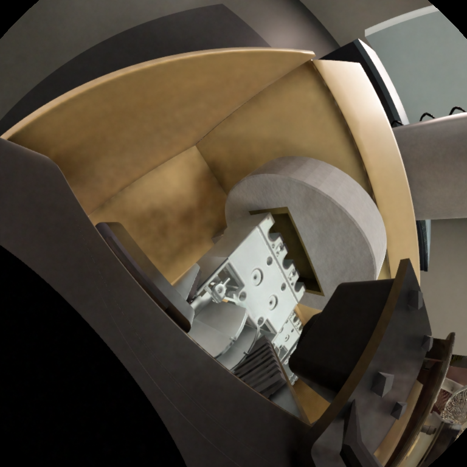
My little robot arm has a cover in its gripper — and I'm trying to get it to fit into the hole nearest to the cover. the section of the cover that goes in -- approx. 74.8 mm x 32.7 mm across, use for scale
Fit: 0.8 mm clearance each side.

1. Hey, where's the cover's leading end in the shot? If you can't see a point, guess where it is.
(274, 254)
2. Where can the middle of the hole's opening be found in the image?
(289, 256)
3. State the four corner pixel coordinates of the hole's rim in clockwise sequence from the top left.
(253, 216), (287, 213), (321, 292), (290, 285)
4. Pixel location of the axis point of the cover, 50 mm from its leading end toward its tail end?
(236, 302)
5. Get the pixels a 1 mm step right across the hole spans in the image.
1.3
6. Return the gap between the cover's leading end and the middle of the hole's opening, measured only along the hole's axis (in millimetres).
4.4 mm
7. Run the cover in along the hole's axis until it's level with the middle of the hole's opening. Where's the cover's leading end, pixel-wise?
(277, 251)
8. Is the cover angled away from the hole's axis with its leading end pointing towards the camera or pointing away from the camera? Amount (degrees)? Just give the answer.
away, 5°
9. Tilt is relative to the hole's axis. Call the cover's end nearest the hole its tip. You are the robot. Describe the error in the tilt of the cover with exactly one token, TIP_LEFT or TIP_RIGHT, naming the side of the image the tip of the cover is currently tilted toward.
TIP_LEFT
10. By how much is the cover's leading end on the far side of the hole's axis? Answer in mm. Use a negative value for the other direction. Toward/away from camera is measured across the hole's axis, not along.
6.3
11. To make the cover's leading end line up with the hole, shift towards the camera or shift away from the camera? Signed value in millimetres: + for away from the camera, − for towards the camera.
-6.3
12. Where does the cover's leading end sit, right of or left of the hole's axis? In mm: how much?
left, 10.1 mm
